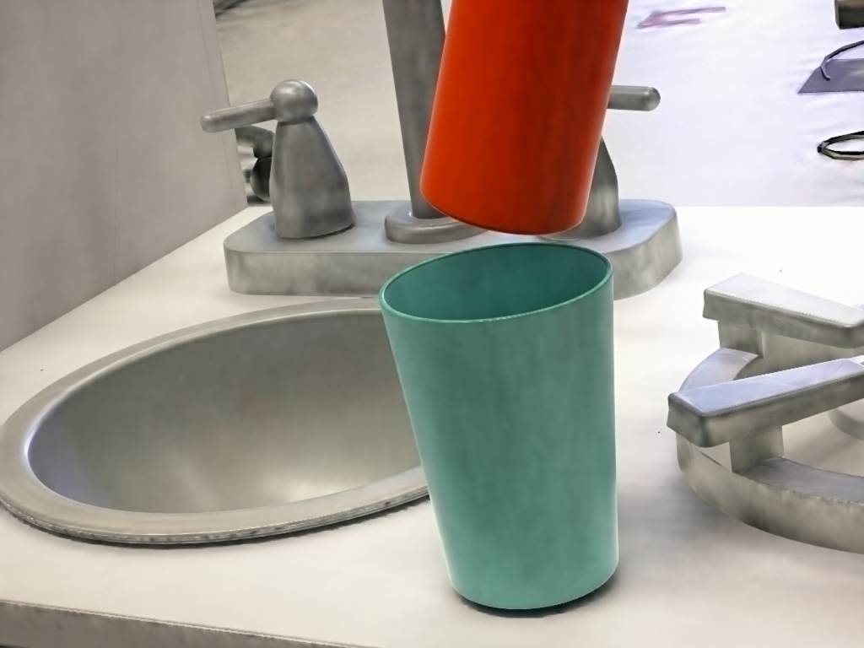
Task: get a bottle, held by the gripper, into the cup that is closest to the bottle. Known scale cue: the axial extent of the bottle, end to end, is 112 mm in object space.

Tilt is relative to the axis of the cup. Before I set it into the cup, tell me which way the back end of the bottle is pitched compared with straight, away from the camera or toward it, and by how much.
Toward the camera by 6°
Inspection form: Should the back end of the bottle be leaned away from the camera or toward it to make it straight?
The back end should be leaned 6° away from the camera.
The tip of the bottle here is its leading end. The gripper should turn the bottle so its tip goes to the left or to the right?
So the tip goes to the right.
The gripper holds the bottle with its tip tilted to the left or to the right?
The tip is tilted to the left.
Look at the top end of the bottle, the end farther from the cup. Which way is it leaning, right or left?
Right
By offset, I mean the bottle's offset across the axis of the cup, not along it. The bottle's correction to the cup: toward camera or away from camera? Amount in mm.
Toward camera, 9.9 mm.
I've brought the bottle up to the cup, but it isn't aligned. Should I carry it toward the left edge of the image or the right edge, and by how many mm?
The left edge, 3.5 mm
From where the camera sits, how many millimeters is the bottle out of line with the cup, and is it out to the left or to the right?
3.5 mm, to the right
